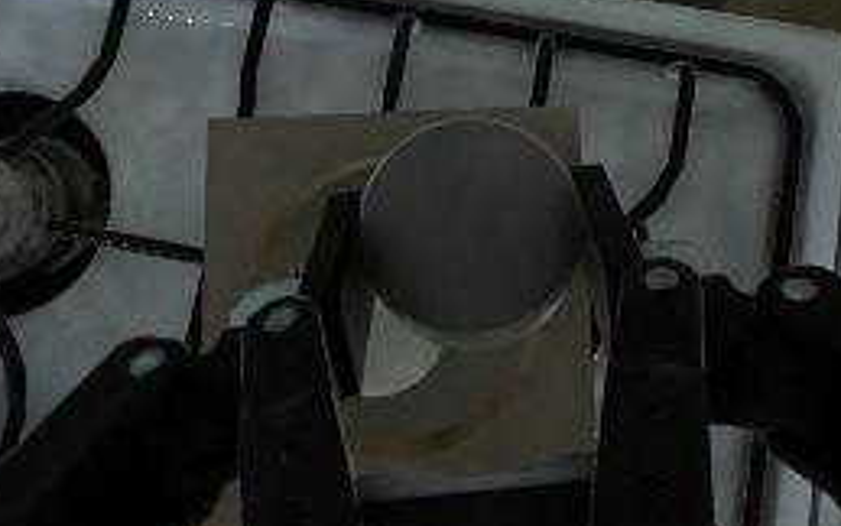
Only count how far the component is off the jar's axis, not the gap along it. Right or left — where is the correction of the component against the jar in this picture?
Left
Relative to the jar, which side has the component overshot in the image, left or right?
Right
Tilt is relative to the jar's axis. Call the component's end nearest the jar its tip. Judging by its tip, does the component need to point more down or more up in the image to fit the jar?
up
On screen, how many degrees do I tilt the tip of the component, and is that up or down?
21°, up
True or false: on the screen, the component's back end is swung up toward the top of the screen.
True
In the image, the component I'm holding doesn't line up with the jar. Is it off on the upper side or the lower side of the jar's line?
upper
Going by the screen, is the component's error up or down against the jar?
The error is up on the screen.
